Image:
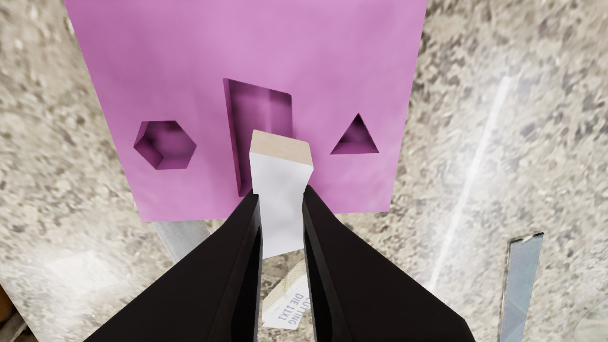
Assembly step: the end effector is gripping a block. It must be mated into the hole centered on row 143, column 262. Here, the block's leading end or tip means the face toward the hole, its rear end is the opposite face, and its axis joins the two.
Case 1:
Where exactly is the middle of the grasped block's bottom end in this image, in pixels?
(283, 183)

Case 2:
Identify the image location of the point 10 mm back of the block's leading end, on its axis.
(283, 197)

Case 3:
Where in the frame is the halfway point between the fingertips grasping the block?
(281, 197)

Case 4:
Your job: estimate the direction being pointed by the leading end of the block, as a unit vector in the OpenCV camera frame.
[-0.07, -0.52, 0.85]

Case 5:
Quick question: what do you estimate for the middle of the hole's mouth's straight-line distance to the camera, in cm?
12.3 cm

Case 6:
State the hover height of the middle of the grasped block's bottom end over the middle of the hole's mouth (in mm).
5.2

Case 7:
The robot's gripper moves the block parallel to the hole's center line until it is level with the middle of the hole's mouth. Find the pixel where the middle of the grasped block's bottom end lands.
(283, 176)

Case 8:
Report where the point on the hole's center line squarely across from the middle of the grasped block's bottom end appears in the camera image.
(261, 149)

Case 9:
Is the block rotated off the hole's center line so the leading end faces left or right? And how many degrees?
0 degrees

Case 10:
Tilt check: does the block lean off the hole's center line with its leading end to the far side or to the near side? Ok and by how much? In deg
0 degrees

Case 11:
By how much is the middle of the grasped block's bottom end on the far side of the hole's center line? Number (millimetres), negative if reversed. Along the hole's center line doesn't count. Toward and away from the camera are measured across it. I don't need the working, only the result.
15.1

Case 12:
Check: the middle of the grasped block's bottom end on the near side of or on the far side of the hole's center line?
Far side

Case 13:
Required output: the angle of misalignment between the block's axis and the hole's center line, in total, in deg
0
